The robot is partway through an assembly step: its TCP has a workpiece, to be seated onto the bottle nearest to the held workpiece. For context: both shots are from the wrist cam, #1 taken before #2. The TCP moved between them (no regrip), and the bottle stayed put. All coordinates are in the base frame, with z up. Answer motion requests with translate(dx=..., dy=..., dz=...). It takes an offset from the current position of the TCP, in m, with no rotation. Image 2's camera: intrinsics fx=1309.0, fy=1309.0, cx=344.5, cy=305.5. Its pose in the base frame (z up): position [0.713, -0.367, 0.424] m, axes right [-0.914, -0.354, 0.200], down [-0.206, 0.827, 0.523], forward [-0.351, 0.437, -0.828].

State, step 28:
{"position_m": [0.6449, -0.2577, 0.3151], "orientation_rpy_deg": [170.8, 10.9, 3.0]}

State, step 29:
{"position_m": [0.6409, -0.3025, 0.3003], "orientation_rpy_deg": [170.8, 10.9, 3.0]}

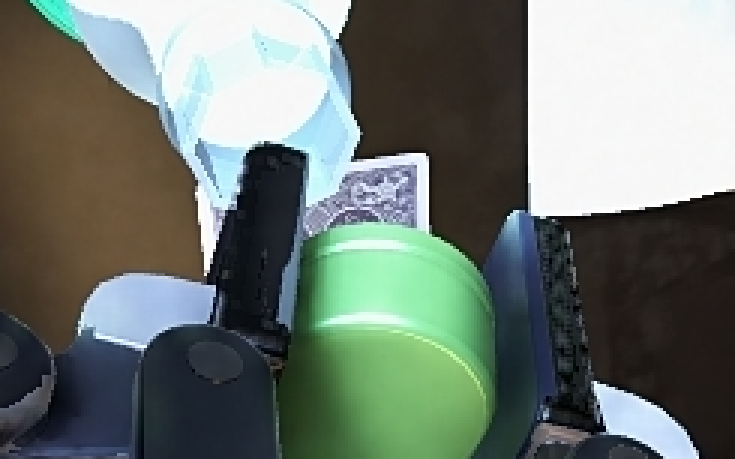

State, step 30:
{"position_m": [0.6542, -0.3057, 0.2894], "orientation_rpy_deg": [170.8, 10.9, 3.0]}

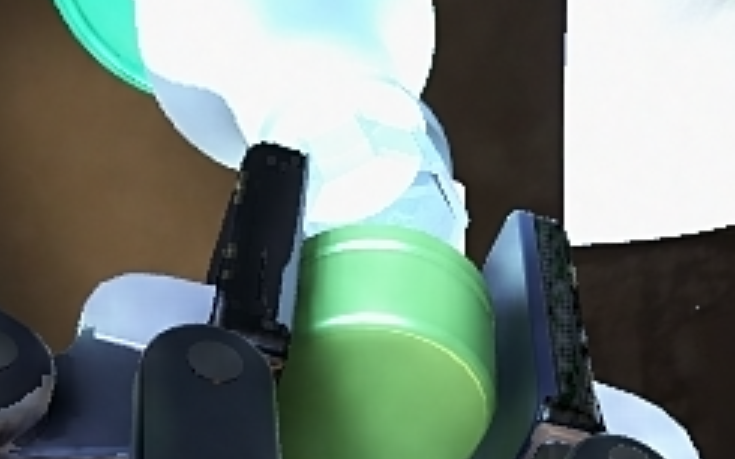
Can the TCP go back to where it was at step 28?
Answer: translate(dx=-0.0093, dy=0.0480, dz=0.0257)
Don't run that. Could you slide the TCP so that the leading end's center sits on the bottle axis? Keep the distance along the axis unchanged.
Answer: translate(dx=-0.0010, dy=-0.0058, dz=0.0000)
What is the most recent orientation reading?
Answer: [170.8, 10.9, 3.0]
